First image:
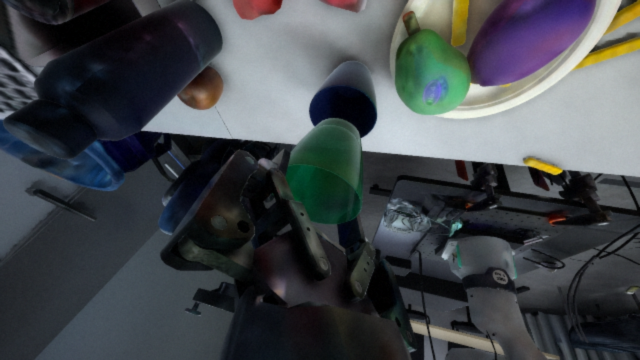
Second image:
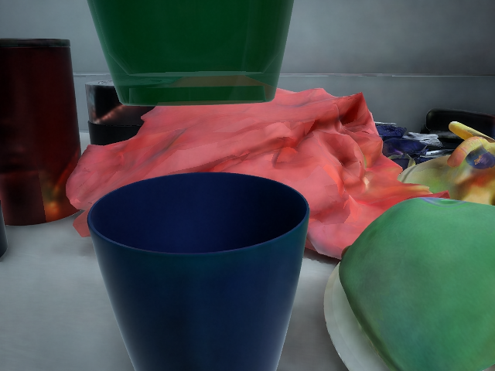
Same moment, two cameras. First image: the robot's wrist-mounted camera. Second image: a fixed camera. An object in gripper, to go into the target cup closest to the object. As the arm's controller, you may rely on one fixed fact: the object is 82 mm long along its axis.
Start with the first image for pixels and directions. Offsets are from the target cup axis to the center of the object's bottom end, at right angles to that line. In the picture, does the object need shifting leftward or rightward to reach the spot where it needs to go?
It needs shifting leftward.
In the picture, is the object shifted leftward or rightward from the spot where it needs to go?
It's shifted rightward.
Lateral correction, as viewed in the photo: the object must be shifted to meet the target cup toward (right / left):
Left
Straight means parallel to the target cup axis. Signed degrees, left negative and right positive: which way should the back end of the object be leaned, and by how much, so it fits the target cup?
+3°
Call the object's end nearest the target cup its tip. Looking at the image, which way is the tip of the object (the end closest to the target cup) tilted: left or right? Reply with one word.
right
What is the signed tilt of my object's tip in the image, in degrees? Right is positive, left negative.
3°
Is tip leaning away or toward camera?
away
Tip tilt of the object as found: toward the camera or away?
As found, the tip is tilted 4° away from the camera.
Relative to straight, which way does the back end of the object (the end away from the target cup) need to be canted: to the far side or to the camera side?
Far side
